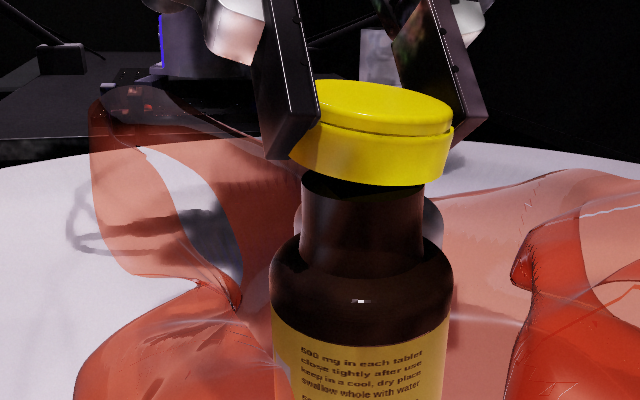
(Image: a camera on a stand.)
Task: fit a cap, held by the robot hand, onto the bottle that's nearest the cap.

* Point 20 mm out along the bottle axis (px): (365,100)
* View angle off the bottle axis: 70°
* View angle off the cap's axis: 73°
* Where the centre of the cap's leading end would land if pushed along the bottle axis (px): (362,178)
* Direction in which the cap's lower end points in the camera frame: [-0.13, 0.91, 0.39]
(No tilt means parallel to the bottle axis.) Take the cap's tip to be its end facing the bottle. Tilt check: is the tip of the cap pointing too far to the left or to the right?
left
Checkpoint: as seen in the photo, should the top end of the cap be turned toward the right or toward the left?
left
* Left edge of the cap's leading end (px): (285,144)
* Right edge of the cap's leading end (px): (442,167)
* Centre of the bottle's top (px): (362,178)
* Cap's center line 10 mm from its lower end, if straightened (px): (364,116)
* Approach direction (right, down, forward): [0.00, 0.93, 0.38]
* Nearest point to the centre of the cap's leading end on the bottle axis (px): (363,156)
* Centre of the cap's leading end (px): (363,155)
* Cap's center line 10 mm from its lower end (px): (369,116)
